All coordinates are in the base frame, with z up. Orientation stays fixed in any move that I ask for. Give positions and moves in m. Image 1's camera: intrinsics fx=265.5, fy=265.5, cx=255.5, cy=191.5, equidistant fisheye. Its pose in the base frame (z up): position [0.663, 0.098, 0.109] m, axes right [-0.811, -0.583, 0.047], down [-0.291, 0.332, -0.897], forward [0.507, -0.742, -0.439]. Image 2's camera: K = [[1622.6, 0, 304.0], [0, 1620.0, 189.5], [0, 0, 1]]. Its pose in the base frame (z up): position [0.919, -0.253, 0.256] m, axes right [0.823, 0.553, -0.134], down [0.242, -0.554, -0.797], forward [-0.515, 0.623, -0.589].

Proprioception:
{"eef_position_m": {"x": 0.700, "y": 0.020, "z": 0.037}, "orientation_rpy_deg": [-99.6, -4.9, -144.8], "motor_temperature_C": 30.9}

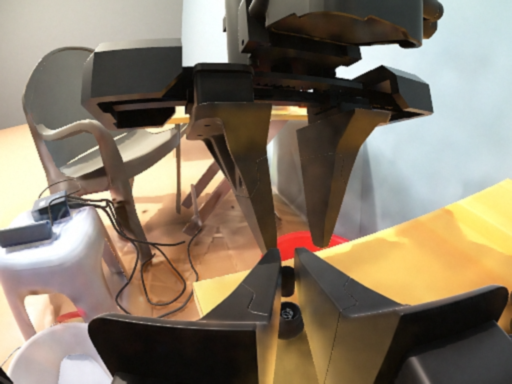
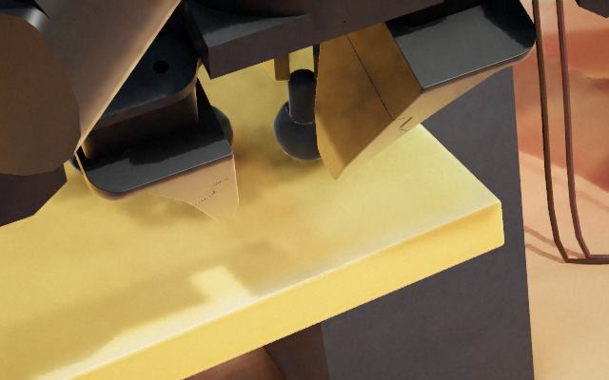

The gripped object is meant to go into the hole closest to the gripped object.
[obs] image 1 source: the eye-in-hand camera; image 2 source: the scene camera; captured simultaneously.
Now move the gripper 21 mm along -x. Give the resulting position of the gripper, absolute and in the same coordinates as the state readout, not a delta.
{"x": 0.679, "y": 0.020, "z": 0.037}
